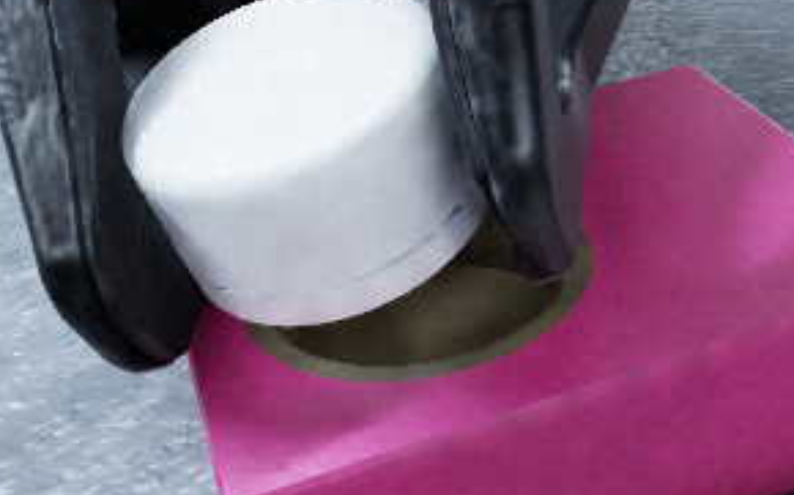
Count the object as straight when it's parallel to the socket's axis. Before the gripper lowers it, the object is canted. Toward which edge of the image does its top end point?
Left
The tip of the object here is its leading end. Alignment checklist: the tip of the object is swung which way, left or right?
right
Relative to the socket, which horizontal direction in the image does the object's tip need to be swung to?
Left
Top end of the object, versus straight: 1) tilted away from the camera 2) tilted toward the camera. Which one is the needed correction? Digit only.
1
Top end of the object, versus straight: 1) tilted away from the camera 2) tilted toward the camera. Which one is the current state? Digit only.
2
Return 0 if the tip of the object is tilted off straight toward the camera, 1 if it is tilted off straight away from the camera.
1
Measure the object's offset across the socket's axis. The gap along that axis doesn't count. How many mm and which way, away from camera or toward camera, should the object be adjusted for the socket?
2.9 mm away from the camera.
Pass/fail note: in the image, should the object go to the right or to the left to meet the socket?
To the right
